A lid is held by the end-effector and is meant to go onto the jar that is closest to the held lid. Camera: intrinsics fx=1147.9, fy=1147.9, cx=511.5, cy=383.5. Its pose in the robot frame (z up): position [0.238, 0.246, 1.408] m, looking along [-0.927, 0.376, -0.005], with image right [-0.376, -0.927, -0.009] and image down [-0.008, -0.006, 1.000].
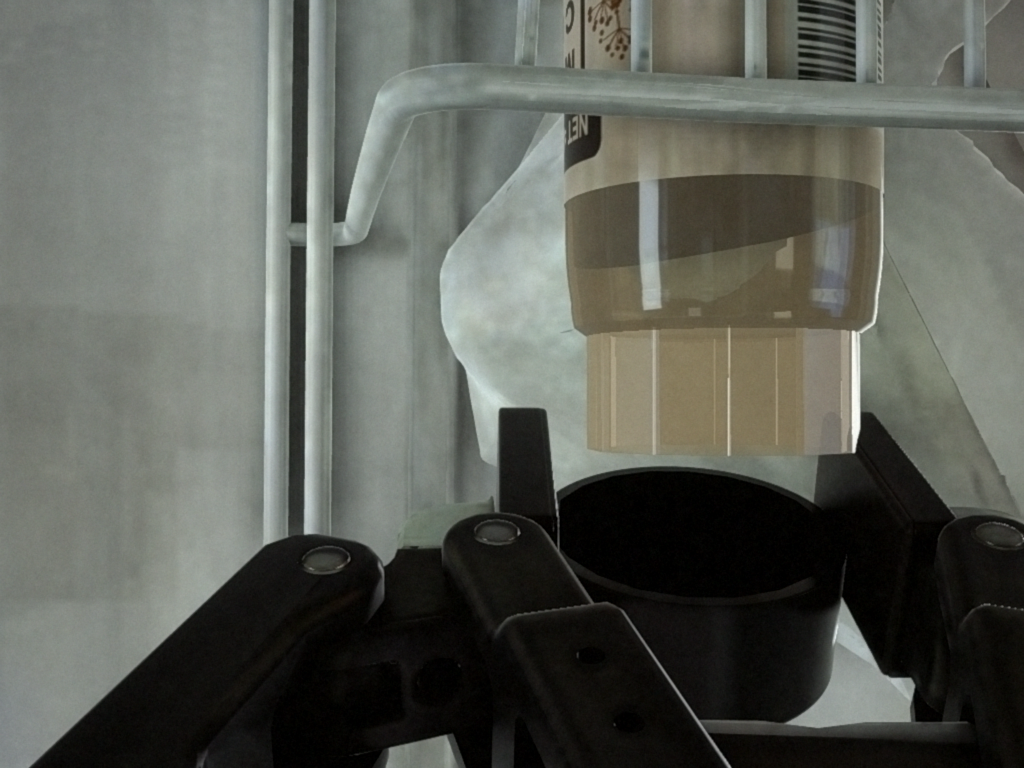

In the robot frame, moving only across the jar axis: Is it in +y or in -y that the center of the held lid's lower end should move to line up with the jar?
-y
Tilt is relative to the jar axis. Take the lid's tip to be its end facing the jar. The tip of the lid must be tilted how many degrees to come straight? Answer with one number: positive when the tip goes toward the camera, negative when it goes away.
-20°
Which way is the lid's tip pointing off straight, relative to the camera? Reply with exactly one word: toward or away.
toward
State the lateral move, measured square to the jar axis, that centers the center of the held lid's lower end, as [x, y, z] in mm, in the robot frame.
[-1.3, -4.3, 0.0]
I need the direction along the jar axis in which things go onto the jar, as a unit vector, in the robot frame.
[0.00, 0.00, -1.00]
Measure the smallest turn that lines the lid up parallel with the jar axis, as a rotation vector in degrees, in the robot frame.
[8, 18, 0]
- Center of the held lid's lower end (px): (688, 527)
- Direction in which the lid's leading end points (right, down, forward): [0.01, -0.94, -0.34]
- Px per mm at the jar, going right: 7.1
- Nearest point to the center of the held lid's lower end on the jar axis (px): (720, 527)
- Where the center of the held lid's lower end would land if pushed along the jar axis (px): (688, 450)
